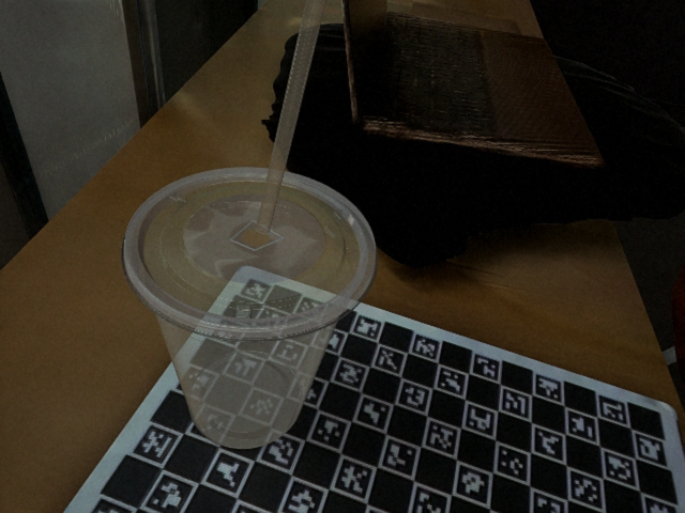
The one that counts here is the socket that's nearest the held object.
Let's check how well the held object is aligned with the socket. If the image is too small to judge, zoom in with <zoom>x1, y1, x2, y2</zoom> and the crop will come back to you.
<zoom>210, 150, 320, 260</zoom>
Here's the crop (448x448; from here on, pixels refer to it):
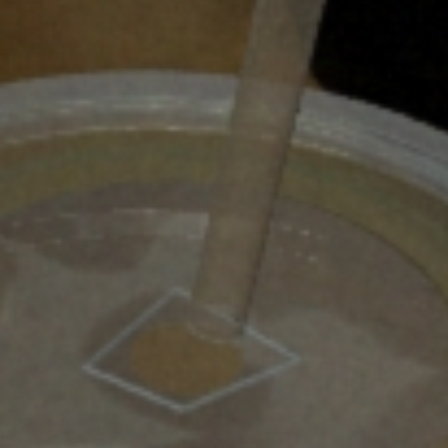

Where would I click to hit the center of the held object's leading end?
(215,323)

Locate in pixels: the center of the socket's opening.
(196,345)

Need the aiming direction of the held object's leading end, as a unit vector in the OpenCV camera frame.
[-0.28, 0.72, 0.63]

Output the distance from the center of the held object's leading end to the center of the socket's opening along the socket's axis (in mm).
2.3 mm

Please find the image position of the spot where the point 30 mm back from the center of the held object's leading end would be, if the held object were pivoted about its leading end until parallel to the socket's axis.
(224,68)

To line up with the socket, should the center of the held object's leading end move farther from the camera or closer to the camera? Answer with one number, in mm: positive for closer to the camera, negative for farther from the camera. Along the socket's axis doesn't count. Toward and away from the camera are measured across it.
0.9

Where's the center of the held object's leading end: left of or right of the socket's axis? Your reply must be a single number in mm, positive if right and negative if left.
1.8

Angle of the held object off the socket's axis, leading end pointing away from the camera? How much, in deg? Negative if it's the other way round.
-0.7

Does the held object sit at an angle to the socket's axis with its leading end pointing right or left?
Left

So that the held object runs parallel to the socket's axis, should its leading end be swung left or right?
Right
